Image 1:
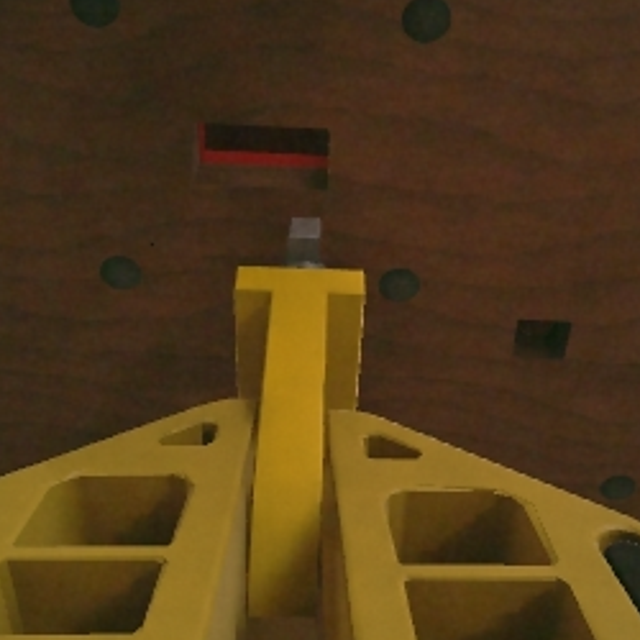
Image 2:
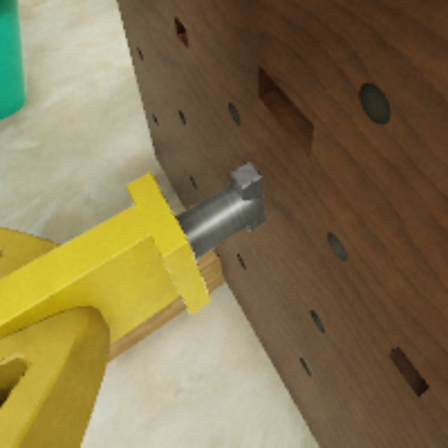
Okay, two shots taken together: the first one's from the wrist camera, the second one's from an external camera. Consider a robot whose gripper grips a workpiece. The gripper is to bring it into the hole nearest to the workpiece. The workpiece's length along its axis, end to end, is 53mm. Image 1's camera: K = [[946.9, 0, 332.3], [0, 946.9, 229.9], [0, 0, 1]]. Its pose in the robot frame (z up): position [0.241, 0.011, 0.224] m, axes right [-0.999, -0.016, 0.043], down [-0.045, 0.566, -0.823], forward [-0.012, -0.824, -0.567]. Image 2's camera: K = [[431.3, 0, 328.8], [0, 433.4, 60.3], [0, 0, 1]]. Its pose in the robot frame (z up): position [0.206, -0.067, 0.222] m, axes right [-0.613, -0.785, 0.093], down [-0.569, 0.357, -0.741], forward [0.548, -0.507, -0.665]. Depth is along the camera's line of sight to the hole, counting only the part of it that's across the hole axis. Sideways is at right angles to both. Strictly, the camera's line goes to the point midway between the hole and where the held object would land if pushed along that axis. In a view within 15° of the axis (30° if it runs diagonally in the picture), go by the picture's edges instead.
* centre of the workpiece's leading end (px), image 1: (304, 265)
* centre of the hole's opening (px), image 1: (260, 156)
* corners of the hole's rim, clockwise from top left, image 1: (190, 123), (330, 129), (327, 188), (193, 182)
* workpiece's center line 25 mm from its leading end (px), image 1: (295, 410)
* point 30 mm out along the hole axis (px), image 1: (238, 293)
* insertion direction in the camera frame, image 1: [0.01, -0.55, 0.84]
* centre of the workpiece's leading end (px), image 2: (258, 192)
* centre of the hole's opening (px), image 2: (284, 110)
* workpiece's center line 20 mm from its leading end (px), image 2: (152, 258)
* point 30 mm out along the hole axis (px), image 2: (118, 190)
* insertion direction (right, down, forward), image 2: [0.78, -0.34, 0.52]
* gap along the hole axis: 0.93 cm
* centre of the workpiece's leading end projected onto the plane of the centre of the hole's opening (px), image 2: (300, 168)
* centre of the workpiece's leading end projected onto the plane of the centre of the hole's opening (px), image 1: (306, 227)

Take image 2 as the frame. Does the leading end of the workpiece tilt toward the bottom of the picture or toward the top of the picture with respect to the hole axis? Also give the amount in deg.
2° up

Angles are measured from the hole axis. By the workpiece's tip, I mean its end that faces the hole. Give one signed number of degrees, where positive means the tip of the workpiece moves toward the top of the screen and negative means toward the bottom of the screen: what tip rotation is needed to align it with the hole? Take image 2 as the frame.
-2

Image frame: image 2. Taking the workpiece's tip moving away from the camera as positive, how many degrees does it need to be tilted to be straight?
3°

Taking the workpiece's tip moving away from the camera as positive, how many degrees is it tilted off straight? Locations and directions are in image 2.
-3°

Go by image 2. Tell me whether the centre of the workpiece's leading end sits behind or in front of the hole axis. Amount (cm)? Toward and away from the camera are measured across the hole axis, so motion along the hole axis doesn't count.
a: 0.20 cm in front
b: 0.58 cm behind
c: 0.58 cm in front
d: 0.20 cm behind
b

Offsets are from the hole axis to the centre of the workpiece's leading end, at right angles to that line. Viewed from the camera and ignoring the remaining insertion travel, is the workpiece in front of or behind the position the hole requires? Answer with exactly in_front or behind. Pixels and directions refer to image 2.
behind

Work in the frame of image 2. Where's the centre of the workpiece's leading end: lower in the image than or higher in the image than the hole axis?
lower

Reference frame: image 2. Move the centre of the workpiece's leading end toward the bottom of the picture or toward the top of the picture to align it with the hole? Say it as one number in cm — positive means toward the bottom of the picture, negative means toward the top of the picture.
-1.11
